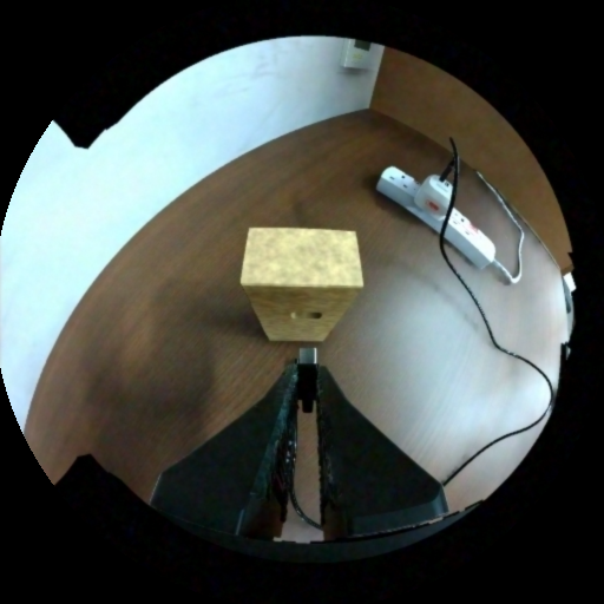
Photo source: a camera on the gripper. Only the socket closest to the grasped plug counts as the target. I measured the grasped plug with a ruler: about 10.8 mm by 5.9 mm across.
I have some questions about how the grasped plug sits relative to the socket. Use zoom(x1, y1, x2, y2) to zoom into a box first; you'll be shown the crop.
zoom(220, 260, 400, 440)
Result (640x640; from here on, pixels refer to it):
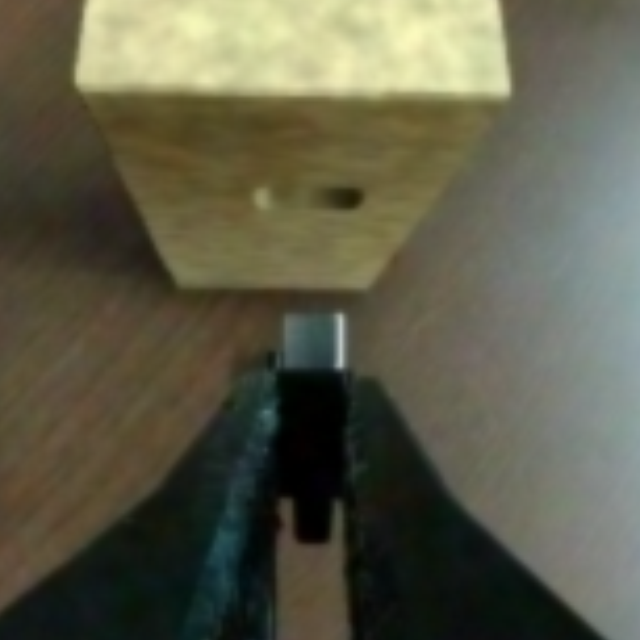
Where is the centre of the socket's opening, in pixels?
[309, 199]
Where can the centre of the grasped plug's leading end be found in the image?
[314, 314]
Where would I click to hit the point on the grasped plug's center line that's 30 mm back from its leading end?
[312, 530]
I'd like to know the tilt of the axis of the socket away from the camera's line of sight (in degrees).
73 degrees
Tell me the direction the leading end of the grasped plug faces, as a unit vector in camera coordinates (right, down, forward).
[0.01, -0.96, 0.27]
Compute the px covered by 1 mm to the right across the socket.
6.8
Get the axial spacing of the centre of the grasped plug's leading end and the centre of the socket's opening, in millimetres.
17.6 mm
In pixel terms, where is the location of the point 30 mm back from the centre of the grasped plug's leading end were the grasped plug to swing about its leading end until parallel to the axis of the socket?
[314, 534]
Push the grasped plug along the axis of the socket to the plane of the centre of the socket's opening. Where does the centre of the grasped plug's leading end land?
[313, 191]
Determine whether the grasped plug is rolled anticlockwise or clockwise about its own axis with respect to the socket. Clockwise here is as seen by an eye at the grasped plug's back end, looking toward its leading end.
anticlockwise
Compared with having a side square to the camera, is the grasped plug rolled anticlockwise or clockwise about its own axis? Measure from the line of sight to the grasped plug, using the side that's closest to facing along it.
anticlockwise
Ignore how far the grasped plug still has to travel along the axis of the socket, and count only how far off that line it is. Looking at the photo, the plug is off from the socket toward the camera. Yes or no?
Yes
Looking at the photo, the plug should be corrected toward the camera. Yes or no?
No
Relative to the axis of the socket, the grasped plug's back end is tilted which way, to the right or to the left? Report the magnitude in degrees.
0 degrees
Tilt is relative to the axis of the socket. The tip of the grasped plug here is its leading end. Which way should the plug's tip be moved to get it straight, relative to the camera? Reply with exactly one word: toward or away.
away
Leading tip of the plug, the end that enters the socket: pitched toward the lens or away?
Toward the lens
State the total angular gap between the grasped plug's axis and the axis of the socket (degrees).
6 degrees
